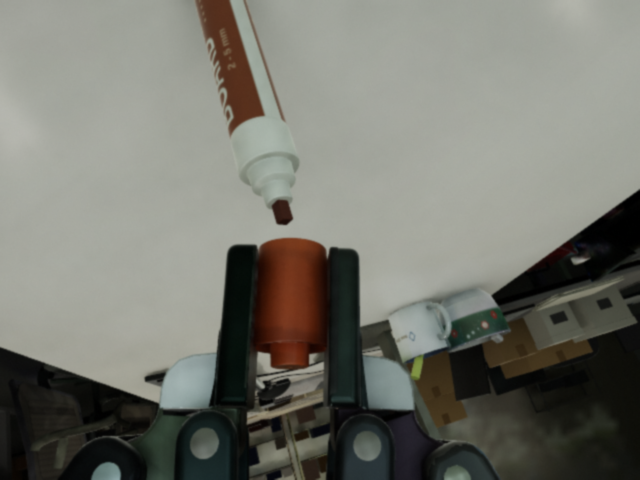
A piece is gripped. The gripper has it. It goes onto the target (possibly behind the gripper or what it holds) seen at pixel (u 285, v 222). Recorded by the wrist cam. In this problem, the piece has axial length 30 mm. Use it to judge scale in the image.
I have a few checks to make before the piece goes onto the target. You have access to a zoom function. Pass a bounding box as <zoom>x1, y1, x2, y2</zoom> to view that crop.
<zoom>200, 190, 410, 400</zoom>
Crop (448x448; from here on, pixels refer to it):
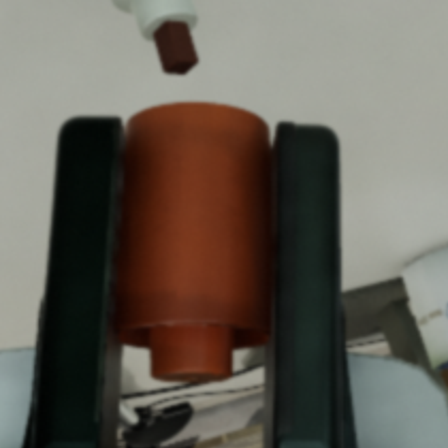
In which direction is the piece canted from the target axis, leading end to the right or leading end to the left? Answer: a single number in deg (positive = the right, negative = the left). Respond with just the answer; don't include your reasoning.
16.4
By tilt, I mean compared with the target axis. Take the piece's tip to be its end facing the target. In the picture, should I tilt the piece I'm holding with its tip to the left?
Yes
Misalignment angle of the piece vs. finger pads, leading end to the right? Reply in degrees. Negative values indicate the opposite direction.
-0.8
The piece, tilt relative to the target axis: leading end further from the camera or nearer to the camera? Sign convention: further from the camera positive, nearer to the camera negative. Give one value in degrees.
0.9
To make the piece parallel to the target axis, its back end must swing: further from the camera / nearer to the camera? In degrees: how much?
0.9° further
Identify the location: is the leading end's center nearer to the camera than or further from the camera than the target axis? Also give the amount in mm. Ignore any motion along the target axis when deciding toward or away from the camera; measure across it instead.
0.3 mm further
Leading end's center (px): x=197, y=129
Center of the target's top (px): x=181, y=68
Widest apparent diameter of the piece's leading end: 146 px
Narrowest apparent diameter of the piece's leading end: 53 px
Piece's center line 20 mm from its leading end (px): x=193, y=288
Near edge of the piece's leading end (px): x=189, y=100
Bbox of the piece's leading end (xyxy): [123, 100, 270, 153]
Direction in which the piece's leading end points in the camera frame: [0.00, -0.92, 0.39]
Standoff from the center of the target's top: 8.5 mm
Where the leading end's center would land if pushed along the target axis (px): x=180, y=70
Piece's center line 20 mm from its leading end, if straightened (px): x=242, y=281
